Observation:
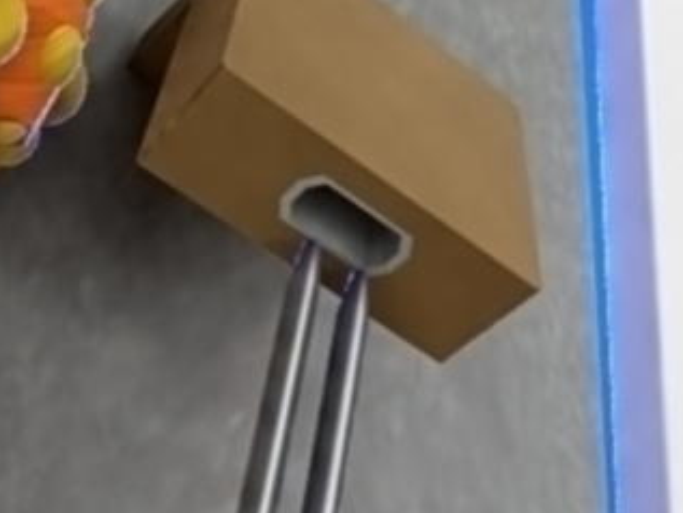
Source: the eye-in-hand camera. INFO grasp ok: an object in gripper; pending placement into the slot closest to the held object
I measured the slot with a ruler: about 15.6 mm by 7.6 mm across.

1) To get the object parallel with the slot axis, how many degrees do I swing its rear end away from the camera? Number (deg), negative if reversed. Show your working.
If it were straight, the object would be seen about 40° from end-on
It's seen about 49° from end-on
Its rear end leans 49 - 40 = 9° away from the camera, so its leading end points toward the camera
Answer: -9
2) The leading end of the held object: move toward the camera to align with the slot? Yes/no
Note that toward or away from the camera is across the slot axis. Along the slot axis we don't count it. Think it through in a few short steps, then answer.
Leading end at (336, 257), slot at (345, 227)
Gap along the axis ≈ 1.3 mm
Pushed straight in, it lands at (337, 251)
Its miss has a component of 24.5 px away from the camera
Scale that way ≈ 5.97 px/mm
Offset = 24.5 / 5.97 = 4.1 mm
Answer: Yes
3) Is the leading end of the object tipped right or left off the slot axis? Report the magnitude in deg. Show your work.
Leading end at (336, 257)
30 mm back along its center line: (300, 453)
If it were straight, that would be at (320, 429)
The difference has a component of 18.3 px left
At about 8.96 px/mm, that's 18.3 / 8.96 = 2.0 mm
Its rear end leans asin(2.0 / 30) = 4° that way, so its leading end points right
Answer: Right, 4 deg
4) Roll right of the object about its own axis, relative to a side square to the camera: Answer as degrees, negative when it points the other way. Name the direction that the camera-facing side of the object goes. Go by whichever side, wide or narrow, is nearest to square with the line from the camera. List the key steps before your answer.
Across its leading end, its midline runs from (305, 238) to (366, 276)
Square to the camera, that would run from (298, 250) to (375, 264)
So it's rolled about 31° right
Answer: +31
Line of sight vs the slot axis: 38 deg
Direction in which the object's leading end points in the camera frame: [0.21, -0.74, 0.64]
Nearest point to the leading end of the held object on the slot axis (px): (345, 233)
